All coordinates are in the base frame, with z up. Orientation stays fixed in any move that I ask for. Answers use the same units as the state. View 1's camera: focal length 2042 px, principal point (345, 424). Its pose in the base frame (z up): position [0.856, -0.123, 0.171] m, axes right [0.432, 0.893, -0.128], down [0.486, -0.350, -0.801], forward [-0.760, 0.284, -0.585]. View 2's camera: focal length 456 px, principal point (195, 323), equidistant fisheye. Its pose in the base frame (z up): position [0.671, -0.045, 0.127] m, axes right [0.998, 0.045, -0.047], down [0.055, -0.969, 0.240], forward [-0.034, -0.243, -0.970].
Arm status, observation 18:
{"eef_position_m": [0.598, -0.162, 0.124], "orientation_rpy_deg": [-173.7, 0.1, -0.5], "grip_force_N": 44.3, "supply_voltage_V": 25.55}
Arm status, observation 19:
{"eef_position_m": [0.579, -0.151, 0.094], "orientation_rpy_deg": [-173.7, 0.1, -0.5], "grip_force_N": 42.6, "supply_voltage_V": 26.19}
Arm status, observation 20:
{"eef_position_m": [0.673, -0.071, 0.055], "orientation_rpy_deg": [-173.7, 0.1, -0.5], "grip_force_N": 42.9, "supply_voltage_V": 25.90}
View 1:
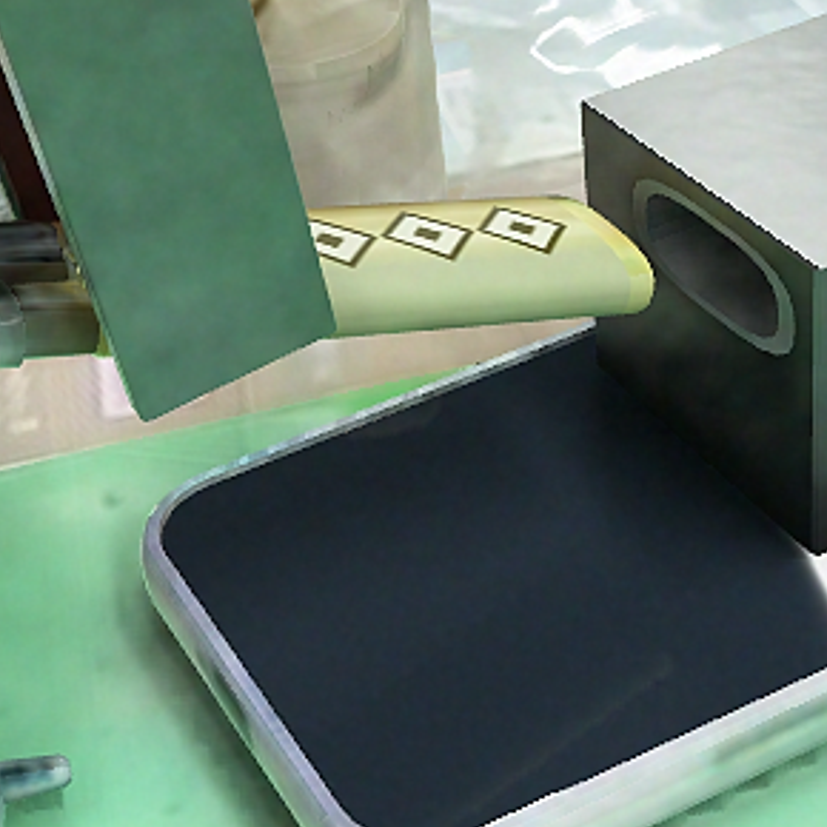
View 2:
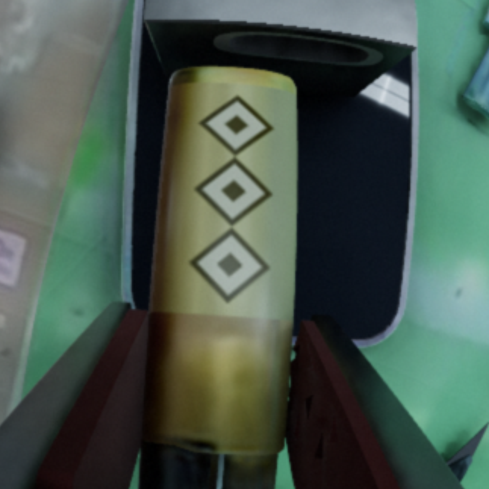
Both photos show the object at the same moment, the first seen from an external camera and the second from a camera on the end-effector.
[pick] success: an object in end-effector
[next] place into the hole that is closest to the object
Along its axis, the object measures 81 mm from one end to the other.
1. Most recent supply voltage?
25.90 V
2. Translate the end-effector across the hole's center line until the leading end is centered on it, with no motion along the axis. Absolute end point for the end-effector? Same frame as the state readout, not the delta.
[0.685, -0.071, 0.057]
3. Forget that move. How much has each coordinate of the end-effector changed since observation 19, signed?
[0.094, 0.080, -0.039]
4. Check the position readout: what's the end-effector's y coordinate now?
-0.071
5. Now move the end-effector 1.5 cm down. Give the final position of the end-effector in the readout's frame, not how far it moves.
[0.673, -0.071, 0.040]
